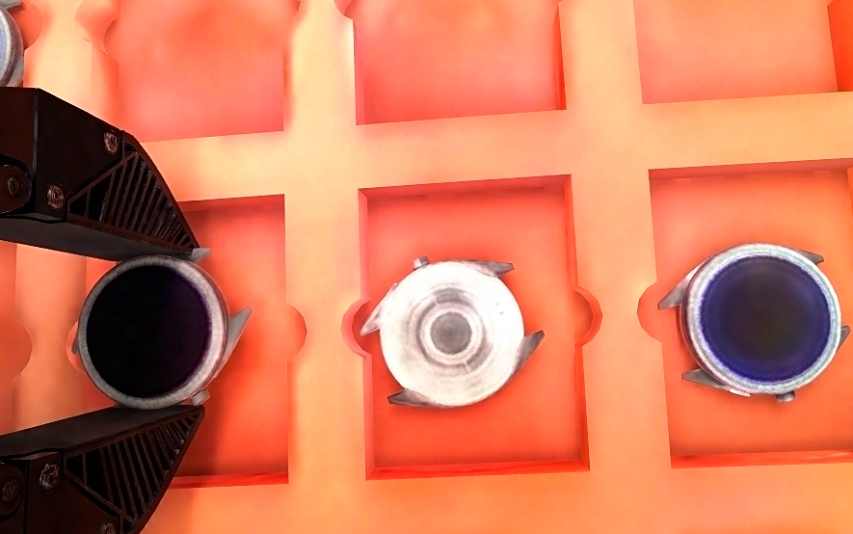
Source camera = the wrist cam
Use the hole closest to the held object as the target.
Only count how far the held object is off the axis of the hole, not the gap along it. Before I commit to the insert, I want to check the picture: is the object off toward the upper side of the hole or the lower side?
It's off toward the upper side in the picture.
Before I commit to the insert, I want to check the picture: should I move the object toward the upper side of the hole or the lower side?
Move it toward the lower side in the picture.
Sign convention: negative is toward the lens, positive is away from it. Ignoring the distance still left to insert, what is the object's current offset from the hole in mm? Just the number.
5.1
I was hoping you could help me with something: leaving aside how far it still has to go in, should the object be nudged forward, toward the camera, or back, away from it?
forward
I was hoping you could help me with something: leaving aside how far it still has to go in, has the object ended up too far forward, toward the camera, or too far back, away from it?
back
